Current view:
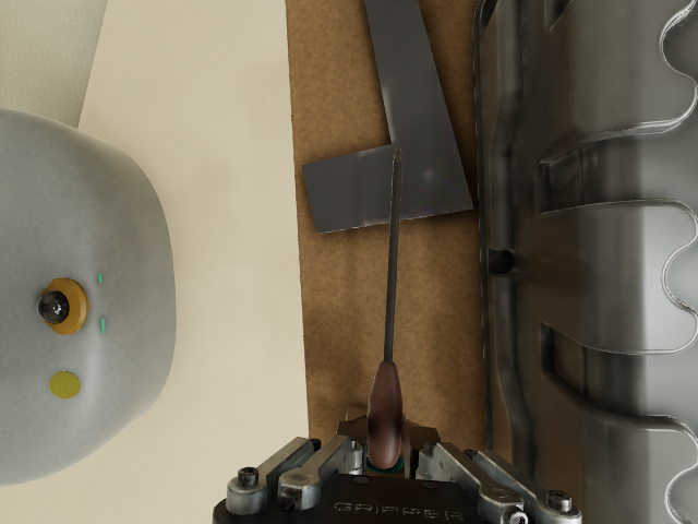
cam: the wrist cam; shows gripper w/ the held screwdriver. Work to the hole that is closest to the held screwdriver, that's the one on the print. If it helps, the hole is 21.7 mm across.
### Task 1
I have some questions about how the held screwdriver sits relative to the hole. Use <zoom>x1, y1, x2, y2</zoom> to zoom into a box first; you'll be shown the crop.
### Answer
<zoom>310, 320, 500, 510</zoom>
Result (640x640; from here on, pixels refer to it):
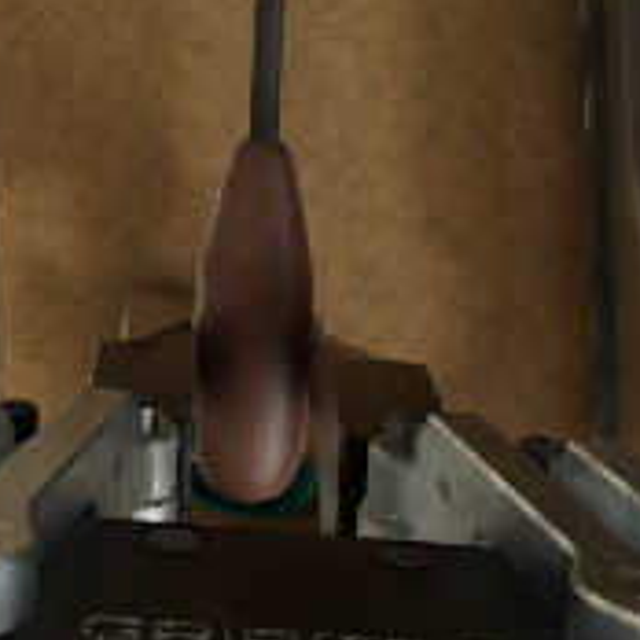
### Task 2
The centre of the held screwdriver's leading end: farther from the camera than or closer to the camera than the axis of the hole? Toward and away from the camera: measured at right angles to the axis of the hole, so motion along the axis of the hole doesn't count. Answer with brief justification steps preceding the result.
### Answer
Leading end at (245, 484), hole at (242, 472)
Gap along the axis ≈ 1.5 mm
Pushed straight in, it lands at (244, 494)
Its miss has a component of 20.8 px closer to the camera
Scale that way ≈ 3.44 px/mm
Offset = 20.8 / 3.44 = 6.0 mm
=> closer
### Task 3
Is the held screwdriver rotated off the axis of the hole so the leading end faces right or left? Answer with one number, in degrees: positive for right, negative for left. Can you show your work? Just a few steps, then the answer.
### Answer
Leading end at (245, 484)
50 mm back along its center line: (262, 151)
If it were straight, that would be at (290, 156)
The difference has a component of 28.3 px left
At about 6.92 px/mm, that's 28.3 / 6.92 = 4.1 mm
Its rear end leans asin(4.1 / 50) = 5° that way, so its leading end points right
=> 5
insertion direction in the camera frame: [-0.13, 0.99, 0.08]
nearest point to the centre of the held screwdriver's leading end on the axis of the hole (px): (244, 463)
